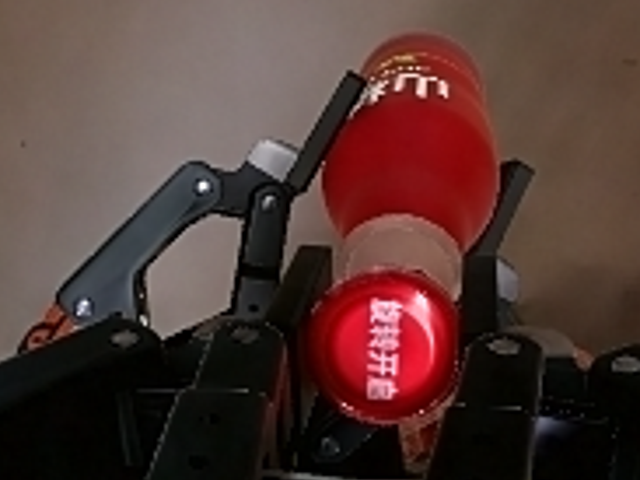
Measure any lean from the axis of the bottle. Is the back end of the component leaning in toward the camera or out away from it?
toward

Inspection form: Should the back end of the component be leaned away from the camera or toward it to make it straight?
The back end should be leaned 26° away from the camera.
